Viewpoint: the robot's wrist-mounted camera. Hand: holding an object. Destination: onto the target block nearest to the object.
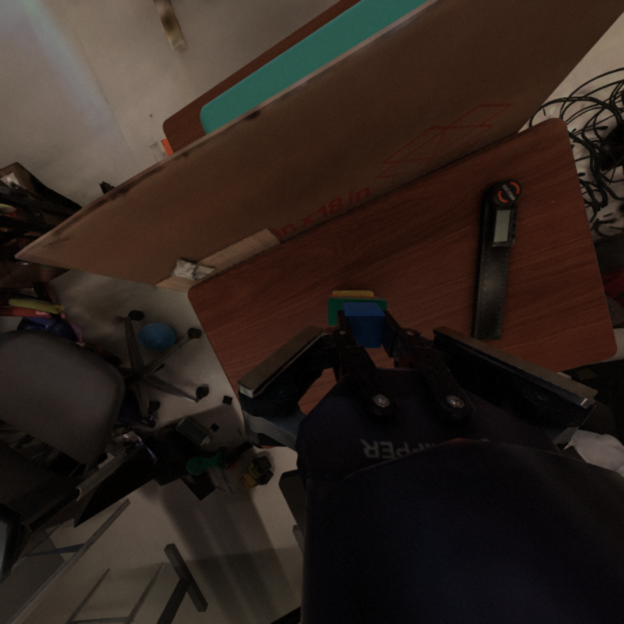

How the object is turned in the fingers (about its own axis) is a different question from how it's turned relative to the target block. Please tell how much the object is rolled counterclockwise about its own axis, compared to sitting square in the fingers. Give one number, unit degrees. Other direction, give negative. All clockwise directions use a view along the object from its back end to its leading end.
0

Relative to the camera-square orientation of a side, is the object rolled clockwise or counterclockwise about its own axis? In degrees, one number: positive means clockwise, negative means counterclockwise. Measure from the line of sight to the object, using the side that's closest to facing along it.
23

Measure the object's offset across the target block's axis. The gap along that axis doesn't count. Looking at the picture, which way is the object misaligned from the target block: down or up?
Up

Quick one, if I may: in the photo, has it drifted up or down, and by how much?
Up, 1.6 mm

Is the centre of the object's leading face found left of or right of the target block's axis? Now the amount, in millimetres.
left, 1.4 mm

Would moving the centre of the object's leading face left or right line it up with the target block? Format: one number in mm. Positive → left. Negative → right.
-1.4

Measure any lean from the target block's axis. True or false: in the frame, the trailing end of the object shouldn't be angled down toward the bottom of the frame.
True

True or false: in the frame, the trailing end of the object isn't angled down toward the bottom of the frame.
False

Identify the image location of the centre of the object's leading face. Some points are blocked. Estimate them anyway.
(358, 316)

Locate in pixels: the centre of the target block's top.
(356, 313)

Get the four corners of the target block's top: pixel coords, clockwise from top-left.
(328, 298), (387, 300), (385, 328), (327, 325)

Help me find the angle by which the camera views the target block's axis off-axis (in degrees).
12°

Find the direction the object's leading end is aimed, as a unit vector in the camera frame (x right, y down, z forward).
[0.05, -0.40, 0.91]

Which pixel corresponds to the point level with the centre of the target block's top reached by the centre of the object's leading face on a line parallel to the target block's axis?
(355, 311)

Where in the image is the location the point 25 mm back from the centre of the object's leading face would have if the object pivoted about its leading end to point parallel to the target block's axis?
(361, 323)
